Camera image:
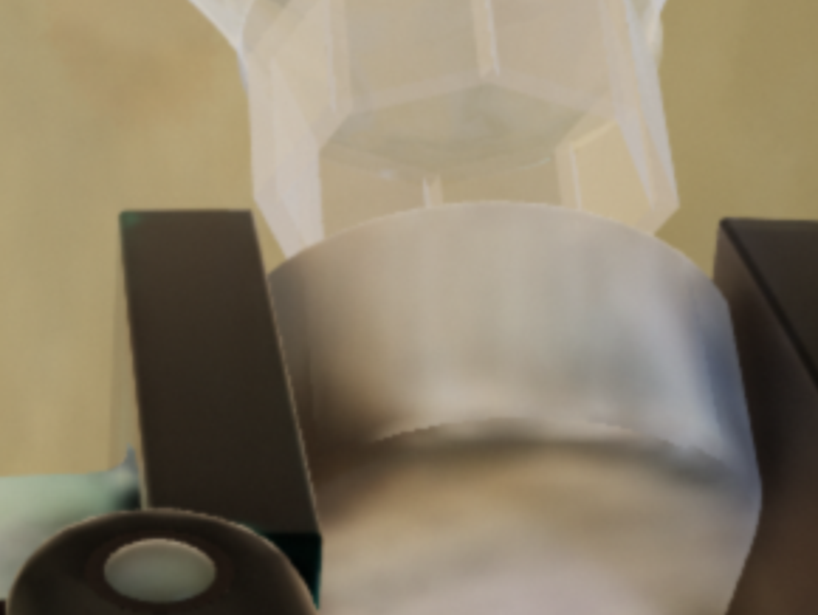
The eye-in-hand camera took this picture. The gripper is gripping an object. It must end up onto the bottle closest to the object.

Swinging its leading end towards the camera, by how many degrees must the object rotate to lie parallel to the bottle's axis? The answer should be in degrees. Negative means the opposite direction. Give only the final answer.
0
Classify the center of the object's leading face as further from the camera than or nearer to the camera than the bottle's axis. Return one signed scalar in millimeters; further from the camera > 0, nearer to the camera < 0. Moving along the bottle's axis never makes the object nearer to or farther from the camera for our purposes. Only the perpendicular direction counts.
4
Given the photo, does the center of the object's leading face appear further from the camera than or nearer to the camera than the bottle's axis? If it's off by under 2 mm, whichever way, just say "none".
further
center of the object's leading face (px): (472, 350)
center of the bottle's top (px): (465, 202)
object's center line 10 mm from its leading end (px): (490, 508)
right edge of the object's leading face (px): (738, 326)
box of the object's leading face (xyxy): [213, 189, 735, 493]
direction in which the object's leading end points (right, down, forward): [0.01, -0.73, 0.69]
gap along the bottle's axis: 7 mm
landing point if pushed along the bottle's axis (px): (462, 251)
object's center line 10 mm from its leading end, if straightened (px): (488, 509)
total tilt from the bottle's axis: 1°
